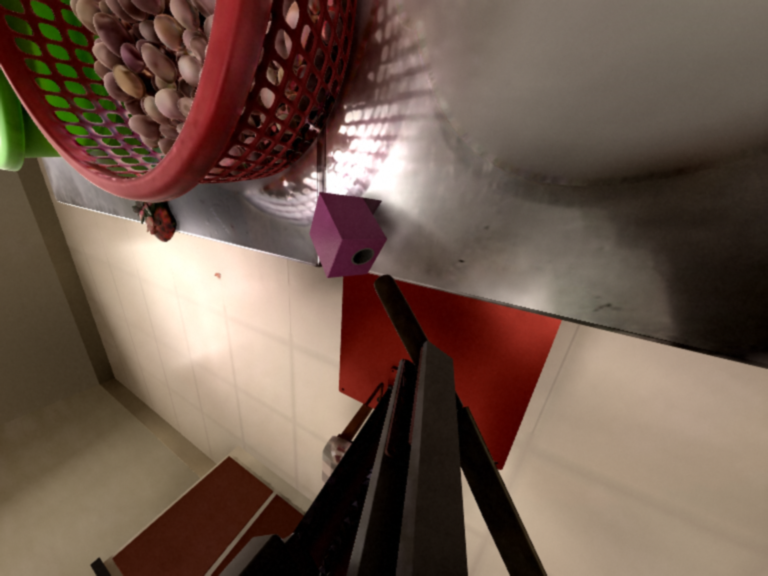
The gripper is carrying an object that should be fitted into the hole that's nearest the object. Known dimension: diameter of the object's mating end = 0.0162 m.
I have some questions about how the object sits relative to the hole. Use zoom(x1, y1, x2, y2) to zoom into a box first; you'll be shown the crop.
zoom(300, 240, 440, 380)
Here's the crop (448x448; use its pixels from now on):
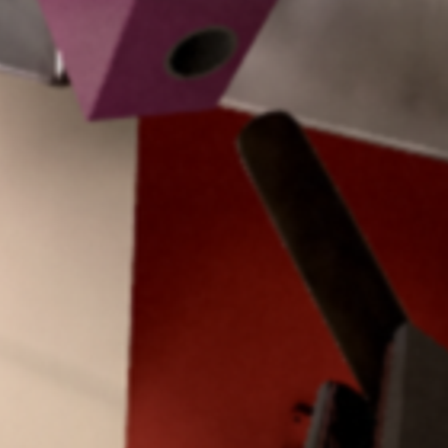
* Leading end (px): [262, 127]
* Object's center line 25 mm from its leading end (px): [310, 214]
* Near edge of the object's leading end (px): [255, 113]
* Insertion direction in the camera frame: [-0.42, -0.80, 0.42]
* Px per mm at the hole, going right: 3.9
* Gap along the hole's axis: 27.7 mm
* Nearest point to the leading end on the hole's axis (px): [245, 140]
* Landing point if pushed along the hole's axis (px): [216, 40]

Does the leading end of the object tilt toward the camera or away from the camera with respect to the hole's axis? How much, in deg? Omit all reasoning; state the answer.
1° away

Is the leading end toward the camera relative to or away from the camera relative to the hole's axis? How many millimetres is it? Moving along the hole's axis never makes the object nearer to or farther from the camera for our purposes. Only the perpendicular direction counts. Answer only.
2.1 mm toward
